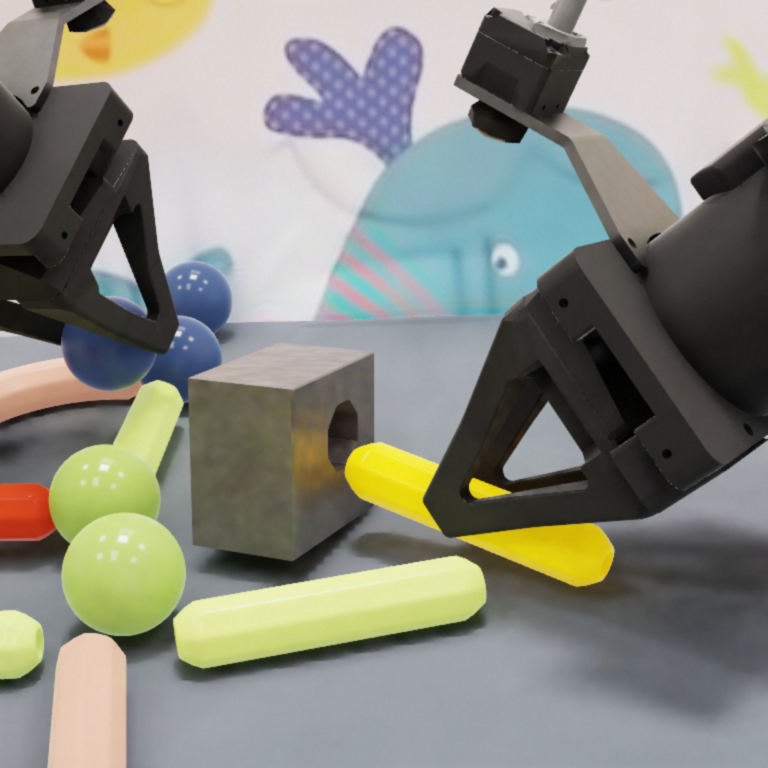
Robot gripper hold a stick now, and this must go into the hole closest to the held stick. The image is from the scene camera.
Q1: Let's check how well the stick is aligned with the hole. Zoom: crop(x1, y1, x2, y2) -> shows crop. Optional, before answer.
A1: crop(270, 350, 460, 540)
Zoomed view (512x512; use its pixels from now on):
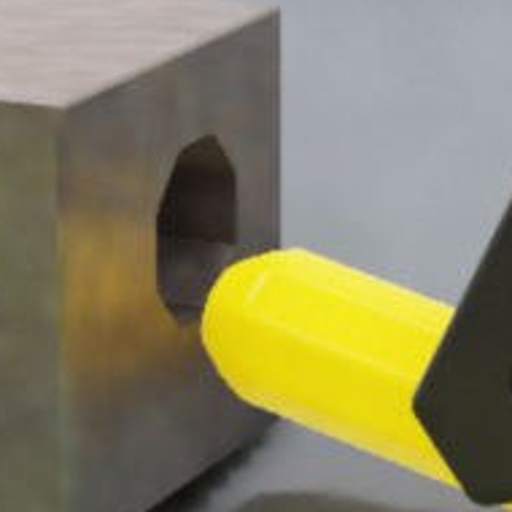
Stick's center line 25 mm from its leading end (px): (406, 377)
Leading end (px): (226, 306)
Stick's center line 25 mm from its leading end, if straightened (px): (421, 331)
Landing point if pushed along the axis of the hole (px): (194, 301)
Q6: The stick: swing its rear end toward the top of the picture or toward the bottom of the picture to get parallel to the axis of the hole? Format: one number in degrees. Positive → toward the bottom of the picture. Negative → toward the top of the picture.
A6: -13
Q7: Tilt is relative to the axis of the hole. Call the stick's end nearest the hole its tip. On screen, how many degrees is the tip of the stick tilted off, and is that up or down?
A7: 13°, up
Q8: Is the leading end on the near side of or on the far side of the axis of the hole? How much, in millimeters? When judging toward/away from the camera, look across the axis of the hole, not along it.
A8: Far side, 2 mm
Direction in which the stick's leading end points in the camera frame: [-0.84, -0.31, 0.44]
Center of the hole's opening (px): (197, 230)
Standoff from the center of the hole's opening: 4 mm
